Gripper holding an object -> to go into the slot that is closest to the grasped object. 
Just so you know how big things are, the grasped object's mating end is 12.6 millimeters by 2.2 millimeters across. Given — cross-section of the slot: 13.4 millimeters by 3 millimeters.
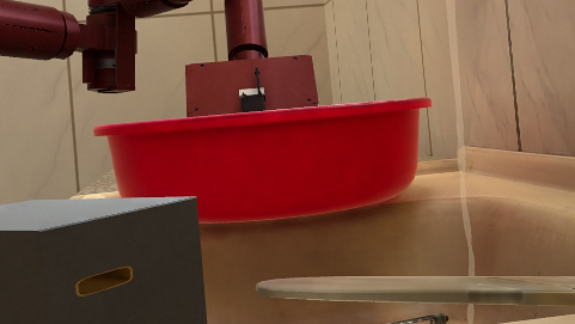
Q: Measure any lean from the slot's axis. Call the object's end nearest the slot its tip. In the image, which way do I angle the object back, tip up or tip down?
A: Tip up
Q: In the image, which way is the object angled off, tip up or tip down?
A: Tip down
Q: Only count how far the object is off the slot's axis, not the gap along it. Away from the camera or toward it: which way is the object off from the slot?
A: away
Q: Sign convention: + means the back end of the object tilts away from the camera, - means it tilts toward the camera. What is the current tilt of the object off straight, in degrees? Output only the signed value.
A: +3
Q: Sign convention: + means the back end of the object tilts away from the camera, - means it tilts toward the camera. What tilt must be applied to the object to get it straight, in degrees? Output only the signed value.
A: -3
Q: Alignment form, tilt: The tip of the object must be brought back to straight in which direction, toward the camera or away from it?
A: The tip must be brought back 3° away from the camera.
